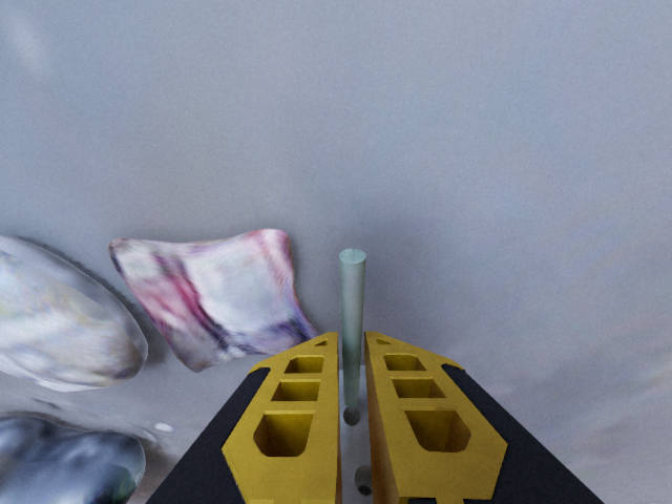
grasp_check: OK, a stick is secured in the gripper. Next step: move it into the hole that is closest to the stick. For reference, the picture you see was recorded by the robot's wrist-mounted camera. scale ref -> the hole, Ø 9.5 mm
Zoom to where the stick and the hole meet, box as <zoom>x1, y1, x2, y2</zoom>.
<zoom>290, 350, 400, 460</zoom>
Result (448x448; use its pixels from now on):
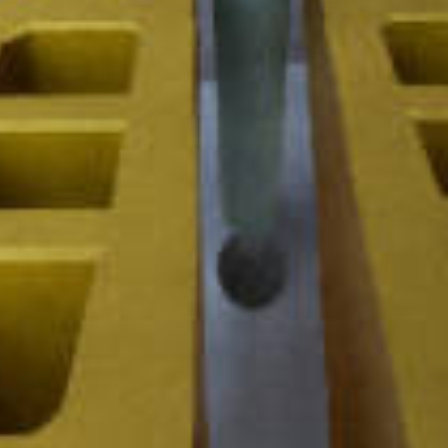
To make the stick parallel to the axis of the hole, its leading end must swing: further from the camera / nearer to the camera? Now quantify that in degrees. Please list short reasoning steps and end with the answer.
If it were straight, the stick would be seen about 25° from end-on
It's seen about 21° from end-on
Its back end leans 25 - 21 = 4° nearer to the camera, so its leading end points further from the camera
Answer: 4 degrees nearer
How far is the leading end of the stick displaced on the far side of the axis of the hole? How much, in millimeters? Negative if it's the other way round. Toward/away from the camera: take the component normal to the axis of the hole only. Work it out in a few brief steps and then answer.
Leading end at (249, 203), hole at (251, 267)
Gap along the axis ≈ 8.9 mm
Pushed straight in, it lands at (250, 236)
Its miss has a component of 31.0 px further from the camera
Scale that way ≈ 8.33 px/mm
Offset = 31.0 / 8.33 = 3.7 mm
Answer: 3.7
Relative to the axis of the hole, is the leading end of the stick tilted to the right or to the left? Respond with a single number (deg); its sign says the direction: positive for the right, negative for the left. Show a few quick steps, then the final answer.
Leading end at (249, 203)
30 mm back along its center line: (250, 89)
If it were straight, that would be at (244, 71)
The difference has a component of 4.9 px to the right
At about 8.58 px/mm, that's 4.9 / 8.58 = 0.6 mm
Its back end leans asin(0.6 / 30) = 1° that way, so its leading end points to the left
Answer: -1
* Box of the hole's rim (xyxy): [216, 227, 287, 310]
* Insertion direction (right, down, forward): [0.05, 0.87, 0.50]
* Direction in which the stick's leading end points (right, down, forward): [0.04, 0.83, 0.56]
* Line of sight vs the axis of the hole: 23 degrees
